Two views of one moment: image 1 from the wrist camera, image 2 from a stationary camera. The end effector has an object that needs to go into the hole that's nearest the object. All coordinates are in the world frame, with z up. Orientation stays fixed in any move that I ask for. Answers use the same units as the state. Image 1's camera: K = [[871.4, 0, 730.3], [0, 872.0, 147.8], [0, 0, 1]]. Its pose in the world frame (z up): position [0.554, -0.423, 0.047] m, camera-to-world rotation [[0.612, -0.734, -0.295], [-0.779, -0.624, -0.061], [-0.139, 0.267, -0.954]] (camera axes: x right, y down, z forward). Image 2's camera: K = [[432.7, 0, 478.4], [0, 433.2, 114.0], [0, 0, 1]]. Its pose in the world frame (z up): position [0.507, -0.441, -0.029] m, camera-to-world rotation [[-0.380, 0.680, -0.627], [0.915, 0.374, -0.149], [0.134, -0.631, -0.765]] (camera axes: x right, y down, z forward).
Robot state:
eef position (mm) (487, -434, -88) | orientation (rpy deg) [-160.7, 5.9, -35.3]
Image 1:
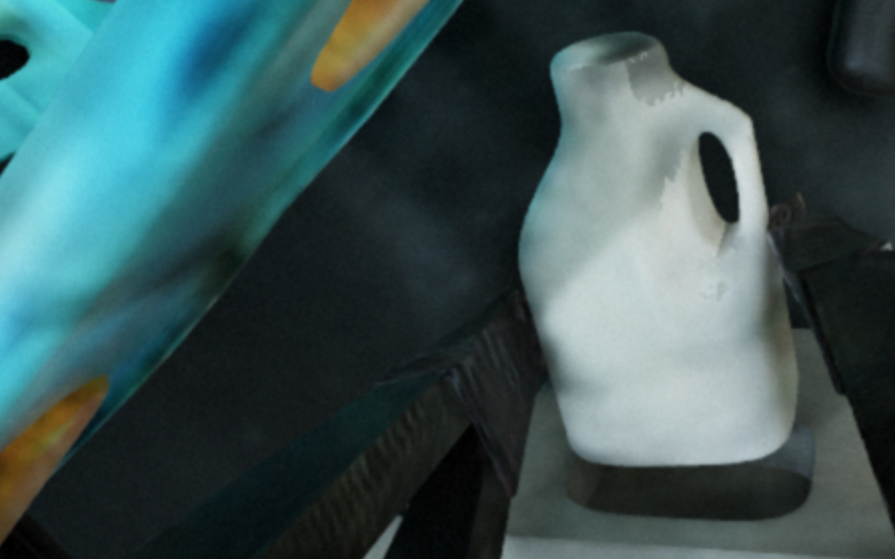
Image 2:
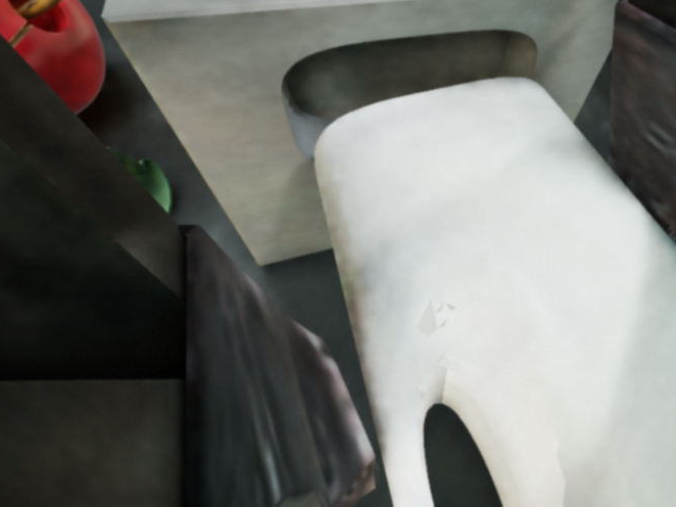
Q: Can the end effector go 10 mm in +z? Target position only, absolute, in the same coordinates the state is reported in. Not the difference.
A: (487, -434, -78)

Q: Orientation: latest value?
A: [-160.7, 5.9, -35.3]

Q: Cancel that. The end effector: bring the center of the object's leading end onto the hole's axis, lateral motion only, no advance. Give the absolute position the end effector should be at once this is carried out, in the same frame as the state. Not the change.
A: (488, -435, -83)
